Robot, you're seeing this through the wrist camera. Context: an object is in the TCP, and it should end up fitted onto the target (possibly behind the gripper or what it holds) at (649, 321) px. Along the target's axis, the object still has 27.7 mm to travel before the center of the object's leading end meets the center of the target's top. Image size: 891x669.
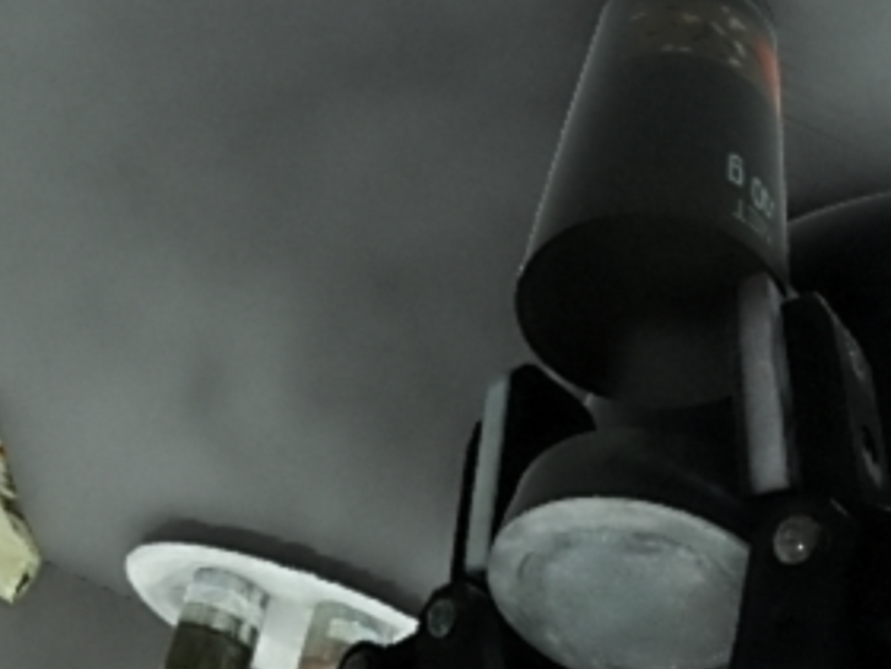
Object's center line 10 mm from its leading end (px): [640, 595]
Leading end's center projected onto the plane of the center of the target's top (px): [671, 384]
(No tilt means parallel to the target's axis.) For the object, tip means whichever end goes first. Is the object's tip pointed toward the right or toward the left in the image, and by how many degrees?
Toward the right, 8°
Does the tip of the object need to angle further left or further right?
Further left
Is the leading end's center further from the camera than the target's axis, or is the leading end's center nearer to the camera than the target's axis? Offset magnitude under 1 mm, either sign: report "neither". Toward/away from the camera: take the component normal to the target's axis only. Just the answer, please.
Further
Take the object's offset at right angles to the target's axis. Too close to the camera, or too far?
Too far.
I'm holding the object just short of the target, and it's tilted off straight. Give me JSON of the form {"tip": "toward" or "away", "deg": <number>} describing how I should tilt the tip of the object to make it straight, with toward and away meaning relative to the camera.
{"tip": "toward", "deg": 11}
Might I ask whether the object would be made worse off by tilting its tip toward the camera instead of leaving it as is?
No
